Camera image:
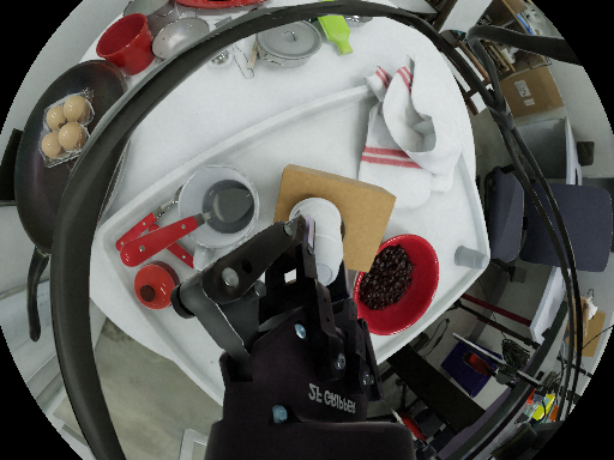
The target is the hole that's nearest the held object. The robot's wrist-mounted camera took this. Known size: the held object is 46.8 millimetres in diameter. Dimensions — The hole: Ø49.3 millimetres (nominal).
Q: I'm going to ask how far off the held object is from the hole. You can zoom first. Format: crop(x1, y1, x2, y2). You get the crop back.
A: crop(230, 130, 380, 280)
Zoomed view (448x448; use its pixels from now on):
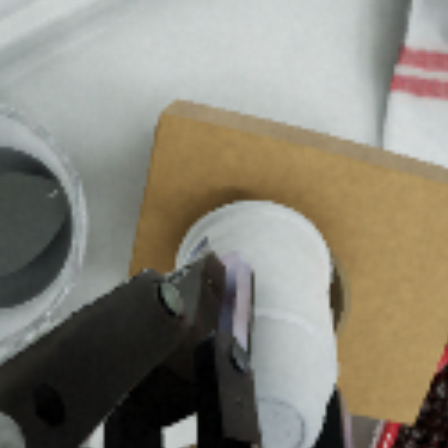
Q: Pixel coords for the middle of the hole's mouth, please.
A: (267, 303)
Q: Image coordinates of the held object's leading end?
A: (253, 271)
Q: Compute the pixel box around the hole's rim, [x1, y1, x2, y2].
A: [190, 229, 343, 370]
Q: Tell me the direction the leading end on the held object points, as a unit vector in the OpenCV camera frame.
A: [0.01, -0.51, 0.86]
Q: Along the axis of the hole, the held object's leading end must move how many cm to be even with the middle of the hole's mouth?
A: Can't tell exactly from this far: probably 0.00 to 1.30 cm. A closer look would settle it.
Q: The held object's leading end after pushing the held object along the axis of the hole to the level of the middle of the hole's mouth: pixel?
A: (253, 262)
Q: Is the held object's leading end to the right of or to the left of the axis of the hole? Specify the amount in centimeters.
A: 0.38 cm left
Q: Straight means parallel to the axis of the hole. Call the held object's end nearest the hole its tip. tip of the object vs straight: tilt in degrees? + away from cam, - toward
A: -9°
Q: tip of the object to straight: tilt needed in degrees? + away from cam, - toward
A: +9°
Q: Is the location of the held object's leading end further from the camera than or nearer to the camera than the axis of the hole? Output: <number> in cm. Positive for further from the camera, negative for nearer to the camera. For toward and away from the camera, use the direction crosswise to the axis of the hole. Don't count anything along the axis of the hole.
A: -1.41
